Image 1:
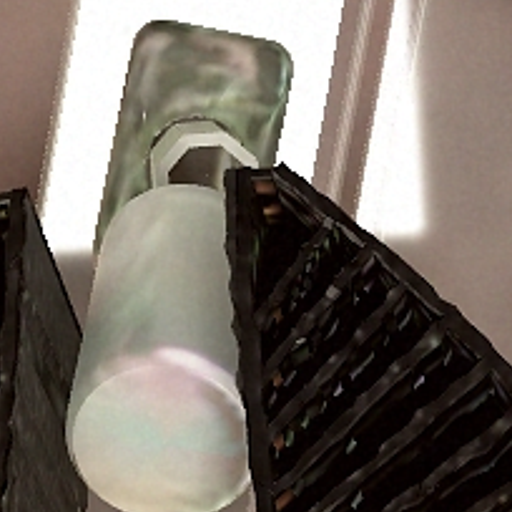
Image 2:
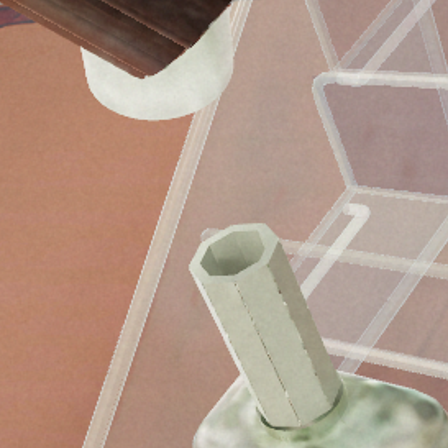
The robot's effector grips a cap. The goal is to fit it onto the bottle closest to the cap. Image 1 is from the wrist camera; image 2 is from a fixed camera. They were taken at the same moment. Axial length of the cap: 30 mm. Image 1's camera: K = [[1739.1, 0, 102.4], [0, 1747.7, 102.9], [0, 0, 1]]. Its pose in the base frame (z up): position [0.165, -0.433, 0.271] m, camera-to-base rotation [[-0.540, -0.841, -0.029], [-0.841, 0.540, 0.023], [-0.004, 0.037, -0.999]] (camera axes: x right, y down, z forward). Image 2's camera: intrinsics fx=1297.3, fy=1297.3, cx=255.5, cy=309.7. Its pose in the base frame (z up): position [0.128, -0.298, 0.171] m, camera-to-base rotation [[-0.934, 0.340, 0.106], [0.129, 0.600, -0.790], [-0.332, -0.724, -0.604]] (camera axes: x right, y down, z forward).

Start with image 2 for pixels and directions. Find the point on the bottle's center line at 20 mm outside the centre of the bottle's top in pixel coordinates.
[175, 126]
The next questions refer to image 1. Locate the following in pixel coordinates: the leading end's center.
[185, 262]
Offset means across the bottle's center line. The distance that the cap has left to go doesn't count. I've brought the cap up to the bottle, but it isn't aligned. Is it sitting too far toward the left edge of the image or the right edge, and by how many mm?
The left edge, 3.8 mm
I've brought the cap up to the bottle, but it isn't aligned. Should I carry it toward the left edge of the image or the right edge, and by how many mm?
The right edge, 3.8 mm
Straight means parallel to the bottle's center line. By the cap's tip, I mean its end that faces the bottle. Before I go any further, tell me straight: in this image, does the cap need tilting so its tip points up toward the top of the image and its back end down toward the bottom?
No
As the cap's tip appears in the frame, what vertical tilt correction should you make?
Tip tilted down
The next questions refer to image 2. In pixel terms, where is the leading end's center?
[160, 67]
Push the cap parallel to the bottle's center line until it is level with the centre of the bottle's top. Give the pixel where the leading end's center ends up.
[253, 273]
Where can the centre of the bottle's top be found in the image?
[233, 252]
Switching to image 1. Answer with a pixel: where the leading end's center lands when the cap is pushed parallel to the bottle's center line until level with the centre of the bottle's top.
[173, 226]
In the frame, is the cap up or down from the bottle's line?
It's down from the line in the frame.
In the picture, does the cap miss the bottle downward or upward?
It misses downward in the picture.
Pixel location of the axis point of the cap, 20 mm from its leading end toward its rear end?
[172, 376]
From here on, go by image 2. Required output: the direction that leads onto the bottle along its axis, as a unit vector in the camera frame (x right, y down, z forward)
[0.33, 0.72, 0.60]
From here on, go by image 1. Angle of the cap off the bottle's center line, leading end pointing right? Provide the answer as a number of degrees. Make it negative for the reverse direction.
+6
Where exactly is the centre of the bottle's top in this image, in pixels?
[208, 184]
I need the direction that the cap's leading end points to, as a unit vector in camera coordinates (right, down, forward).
[0.10, -0.39, 0.91]
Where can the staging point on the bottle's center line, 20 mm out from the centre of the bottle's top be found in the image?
[219, 201]
